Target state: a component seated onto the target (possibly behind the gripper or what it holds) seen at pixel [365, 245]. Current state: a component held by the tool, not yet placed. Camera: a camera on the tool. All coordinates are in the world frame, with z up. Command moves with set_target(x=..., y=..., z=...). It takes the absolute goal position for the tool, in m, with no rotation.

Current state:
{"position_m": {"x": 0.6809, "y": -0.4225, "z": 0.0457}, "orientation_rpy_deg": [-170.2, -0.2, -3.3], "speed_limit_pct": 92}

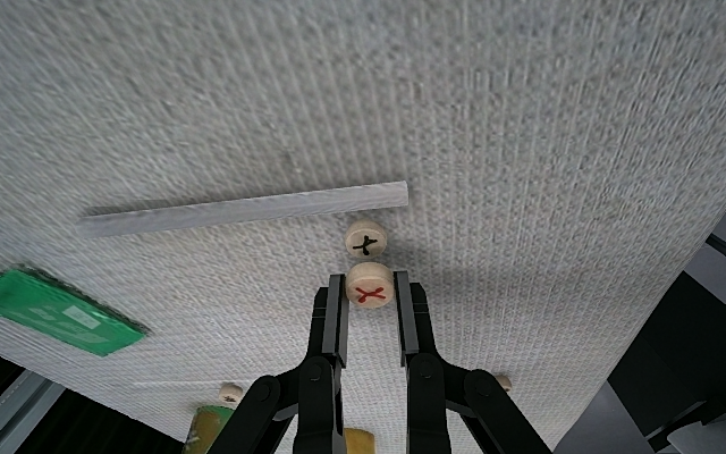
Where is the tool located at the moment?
{"x": 0.6809, "y": -0.4225, "z": 0.0457}
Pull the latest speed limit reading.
92%
